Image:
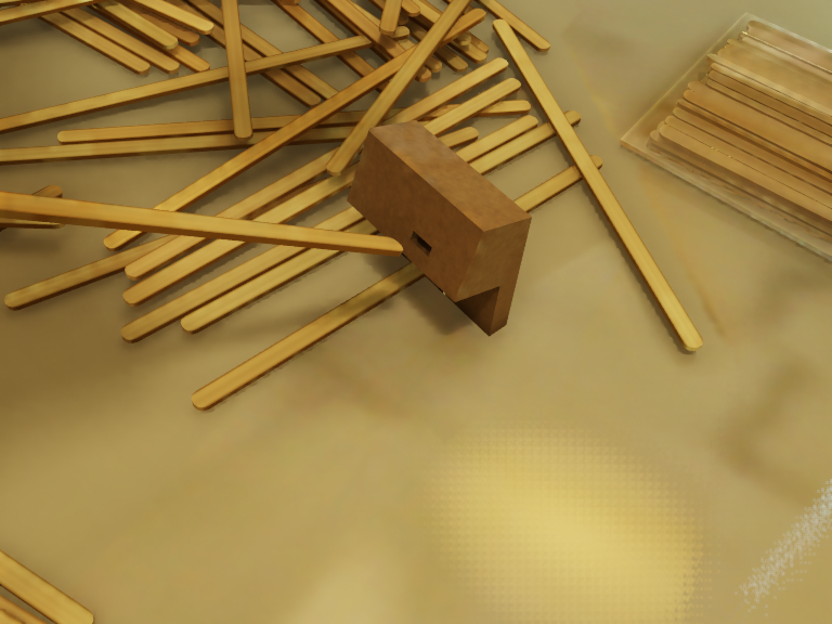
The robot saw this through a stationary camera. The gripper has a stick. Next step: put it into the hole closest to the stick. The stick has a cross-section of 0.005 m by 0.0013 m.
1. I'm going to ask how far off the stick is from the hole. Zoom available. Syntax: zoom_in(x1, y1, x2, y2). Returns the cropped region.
zoom_in(280, 170, 460, 350)
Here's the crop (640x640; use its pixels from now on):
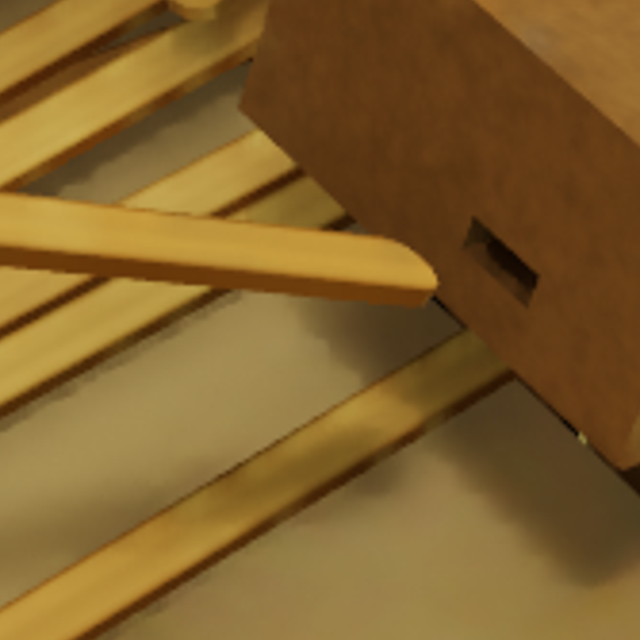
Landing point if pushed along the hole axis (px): [507, 249]
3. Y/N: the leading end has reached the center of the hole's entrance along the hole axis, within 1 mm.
No
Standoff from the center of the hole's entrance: 7.1 mm
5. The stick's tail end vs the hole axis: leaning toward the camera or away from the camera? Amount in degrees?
Toward, 7°
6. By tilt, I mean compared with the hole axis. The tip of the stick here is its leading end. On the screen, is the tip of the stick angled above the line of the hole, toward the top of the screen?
No
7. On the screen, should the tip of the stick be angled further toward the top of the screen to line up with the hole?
Yes
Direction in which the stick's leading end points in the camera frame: [0.67, 0.02, 0.74]
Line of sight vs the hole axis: 47°
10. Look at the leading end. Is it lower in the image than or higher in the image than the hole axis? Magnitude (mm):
Higher, 0.6 mm
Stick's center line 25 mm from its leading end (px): [105, 240]
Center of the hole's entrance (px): [500, 262]
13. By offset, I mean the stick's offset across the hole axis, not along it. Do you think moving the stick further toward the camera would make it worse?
Yes
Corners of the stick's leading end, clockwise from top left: [408, 241], [449, 290], [438, 307], [397, 258]
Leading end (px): [423, 274]
